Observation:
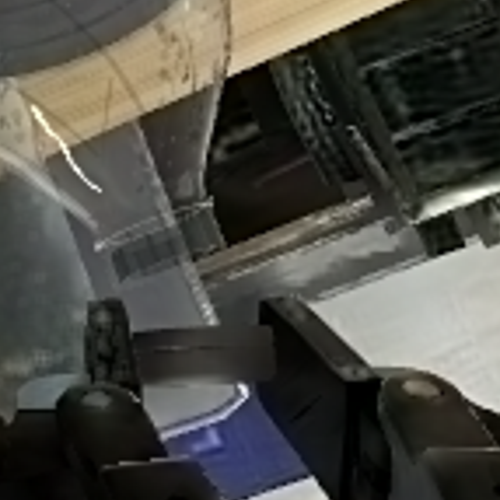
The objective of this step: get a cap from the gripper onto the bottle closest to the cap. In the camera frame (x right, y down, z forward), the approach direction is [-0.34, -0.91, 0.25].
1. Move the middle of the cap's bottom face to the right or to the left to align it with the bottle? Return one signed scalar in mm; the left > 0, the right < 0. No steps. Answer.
+1
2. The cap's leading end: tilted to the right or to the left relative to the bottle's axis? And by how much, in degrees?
Right, 17°
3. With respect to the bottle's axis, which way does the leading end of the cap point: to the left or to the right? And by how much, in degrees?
Right, 17°
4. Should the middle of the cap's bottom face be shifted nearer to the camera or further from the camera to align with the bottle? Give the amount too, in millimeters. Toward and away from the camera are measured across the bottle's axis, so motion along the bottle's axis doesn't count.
Hard to tell from this view: somewhere between 2 mm further and 31 mm further. I'd look again from closer, or from another side.
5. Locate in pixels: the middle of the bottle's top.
[168, 264]
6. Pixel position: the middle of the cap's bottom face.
[197, 329]
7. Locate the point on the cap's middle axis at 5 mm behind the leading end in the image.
[200, 357]
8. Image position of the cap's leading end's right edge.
[271, 326]
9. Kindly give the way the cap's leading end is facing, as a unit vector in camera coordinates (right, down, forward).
[-0.05, -0.97, 0.23]
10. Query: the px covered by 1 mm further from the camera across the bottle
0.5
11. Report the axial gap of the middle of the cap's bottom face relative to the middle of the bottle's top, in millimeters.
14 mm
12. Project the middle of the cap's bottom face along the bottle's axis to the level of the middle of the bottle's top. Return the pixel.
[168, 257]
